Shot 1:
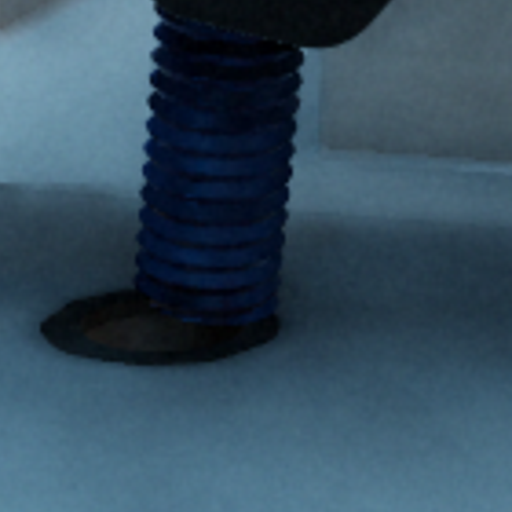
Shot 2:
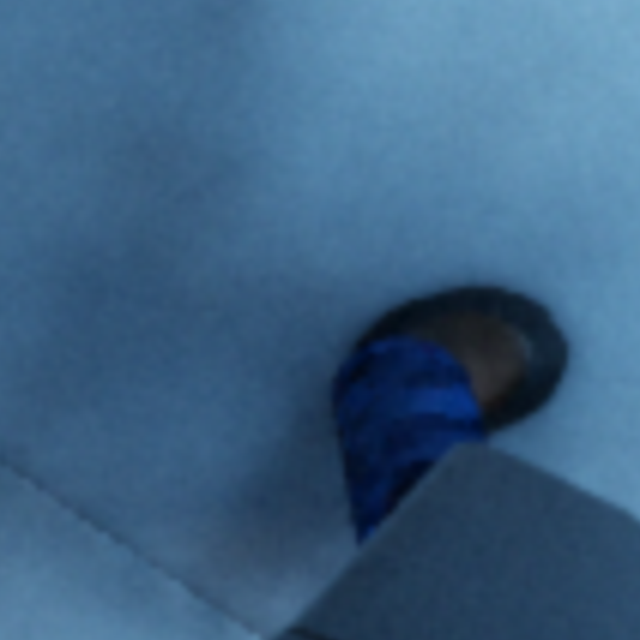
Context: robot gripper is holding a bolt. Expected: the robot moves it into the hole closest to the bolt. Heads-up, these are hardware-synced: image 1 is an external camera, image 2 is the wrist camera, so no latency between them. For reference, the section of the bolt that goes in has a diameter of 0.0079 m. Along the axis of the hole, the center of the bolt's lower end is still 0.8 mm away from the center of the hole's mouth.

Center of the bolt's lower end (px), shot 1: (205, 296)
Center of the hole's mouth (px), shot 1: (162, 324)
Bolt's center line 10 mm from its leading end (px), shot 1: (221, 121)
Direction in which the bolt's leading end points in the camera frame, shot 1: [-0.11, 0.87, 0.48]
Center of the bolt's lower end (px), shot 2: (400, 391)
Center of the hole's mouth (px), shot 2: (455, 369)
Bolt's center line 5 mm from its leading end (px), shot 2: (412, 445)
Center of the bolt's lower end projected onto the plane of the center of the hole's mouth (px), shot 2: (398, 381)
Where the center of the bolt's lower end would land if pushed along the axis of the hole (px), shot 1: (206, 310)

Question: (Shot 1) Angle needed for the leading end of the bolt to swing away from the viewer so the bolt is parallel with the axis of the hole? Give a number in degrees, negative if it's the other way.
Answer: -5.9

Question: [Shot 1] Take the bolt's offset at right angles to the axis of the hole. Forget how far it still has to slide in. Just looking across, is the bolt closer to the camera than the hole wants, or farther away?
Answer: farther away

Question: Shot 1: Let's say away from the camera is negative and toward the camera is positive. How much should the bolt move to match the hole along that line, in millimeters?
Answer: +2.3 mm

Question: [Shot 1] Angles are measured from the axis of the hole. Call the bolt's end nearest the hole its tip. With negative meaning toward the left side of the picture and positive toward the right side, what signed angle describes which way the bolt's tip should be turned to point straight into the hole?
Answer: +5.4°

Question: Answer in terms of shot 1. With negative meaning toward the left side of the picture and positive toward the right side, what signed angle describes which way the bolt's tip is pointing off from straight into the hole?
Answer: -5.4°

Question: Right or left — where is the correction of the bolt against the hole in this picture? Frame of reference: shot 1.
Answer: Left

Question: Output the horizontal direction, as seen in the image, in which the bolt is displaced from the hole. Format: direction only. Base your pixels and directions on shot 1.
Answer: right

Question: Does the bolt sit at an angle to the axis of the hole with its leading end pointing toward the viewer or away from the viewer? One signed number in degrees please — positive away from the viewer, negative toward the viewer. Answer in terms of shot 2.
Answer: 8.0

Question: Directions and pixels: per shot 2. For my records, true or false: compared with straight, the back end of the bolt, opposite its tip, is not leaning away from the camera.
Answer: True
